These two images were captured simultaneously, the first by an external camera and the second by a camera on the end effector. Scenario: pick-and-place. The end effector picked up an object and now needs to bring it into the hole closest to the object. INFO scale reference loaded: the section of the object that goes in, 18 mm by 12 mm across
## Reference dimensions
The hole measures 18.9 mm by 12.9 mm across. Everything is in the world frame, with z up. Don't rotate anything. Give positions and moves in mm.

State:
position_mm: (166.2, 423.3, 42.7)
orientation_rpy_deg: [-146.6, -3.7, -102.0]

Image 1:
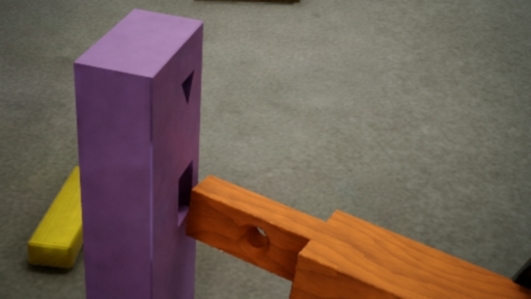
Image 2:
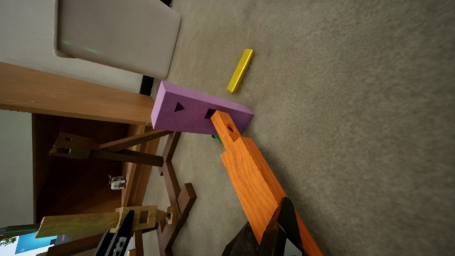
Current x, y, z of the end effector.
(166.2, 423.3, 42.7)
